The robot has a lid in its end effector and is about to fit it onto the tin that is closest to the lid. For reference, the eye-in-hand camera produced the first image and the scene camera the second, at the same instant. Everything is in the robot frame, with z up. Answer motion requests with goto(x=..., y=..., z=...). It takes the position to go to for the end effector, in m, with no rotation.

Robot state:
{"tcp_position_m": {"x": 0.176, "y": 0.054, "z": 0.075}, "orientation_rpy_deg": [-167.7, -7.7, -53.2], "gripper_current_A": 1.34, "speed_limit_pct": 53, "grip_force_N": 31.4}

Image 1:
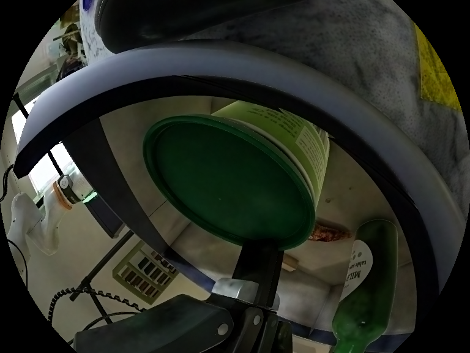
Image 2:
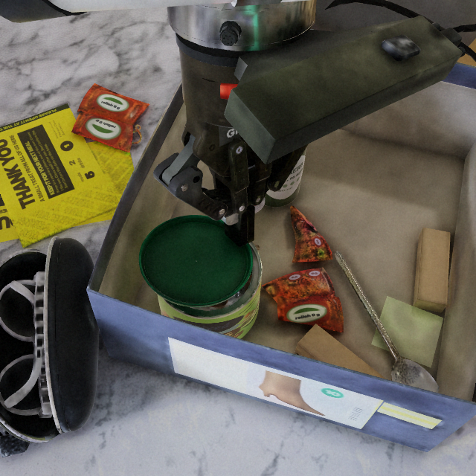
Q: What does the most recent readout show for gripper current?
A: 1.34 A
